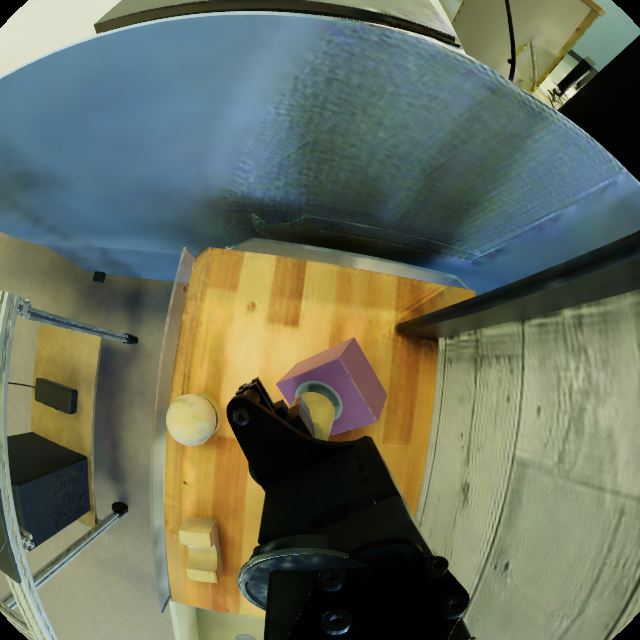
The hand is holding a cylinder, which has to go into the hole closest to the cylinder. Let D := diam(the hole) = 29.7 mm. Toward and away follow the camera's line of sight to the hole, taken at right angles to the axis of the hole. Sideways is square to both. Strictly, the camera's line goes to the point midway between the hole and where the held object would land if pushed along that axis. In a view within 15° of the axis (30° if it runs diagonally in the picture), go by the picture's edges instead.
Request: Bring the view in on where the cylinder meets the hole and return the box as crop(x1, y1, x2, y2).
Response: crop(270, 360, 370, 460)
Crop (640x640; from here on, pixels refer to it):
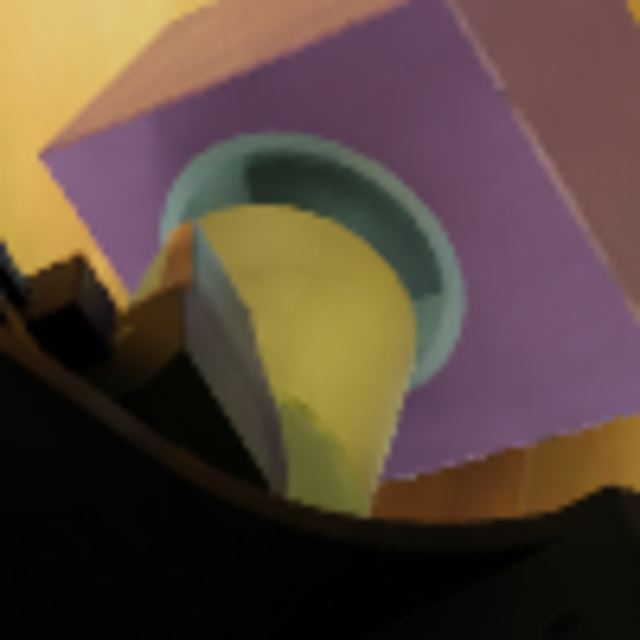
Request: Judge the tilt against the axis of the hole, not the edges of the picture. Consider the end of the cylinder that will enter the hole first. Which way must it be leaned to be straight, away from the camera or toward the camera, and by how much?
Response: Toward the camera, 8.6°
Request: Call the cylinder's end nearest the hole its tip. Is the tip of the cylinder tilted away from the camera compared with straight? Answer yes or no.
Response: yes
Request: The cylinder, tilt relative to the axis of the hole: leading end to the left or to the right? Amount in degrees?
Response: 6.6° left
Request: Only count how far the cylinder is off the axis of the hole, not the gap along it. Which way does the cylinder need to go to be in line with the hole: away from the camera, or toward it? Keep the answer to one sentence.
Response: It needs to go toward the camera.
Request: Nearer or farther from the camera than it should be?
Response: farther
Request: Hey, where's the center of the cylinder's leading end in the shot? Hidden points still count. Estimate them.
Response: (277, 327)
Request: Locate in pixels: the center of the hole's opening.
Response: (308, 273)
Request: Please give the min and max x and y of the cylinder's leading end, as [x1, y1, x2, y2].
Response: [142, 204, 416, 441]
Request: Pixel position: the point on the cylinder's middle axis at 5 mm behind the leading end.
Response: (266, 353)
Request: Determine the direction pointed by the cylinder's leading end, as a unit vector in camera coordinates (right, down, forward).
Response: [0.20, -0.25, 0.95]
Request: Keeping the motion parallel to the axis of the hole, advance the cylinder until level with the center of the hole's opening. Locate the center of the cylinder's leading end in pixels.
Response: (303, 289)
